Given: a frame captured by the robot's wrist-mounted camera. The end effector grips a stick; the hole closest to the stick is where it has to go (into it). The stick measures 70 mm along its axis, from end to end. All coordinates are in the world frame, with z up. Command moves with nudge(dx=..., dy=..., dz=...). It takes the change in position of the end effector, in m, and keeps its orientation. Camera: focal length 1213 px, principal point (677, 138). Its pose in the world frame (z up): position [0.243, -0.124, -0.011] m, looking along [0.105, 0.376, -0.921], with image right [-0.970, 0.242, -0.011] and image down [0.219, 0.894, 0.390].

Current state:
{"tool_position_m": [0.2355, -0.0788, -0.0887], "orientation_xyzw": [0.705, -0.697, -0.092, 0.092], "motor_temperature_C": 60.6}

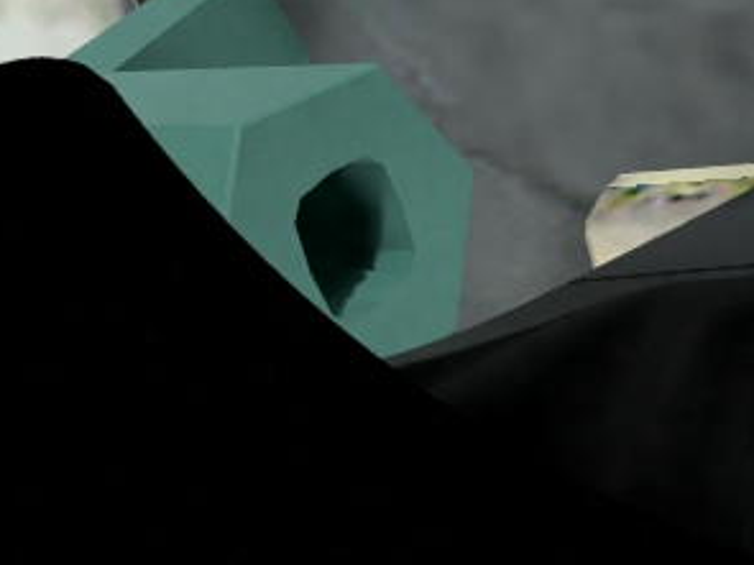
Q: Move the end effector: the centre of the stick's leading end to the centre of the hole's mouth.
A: nudge(dx=0.0218, dy=-0.0034, dz=-0.0048)
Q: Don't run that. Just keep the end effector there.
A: nudge(dx=0.0000, dy=0.0000, dz=0.0000)
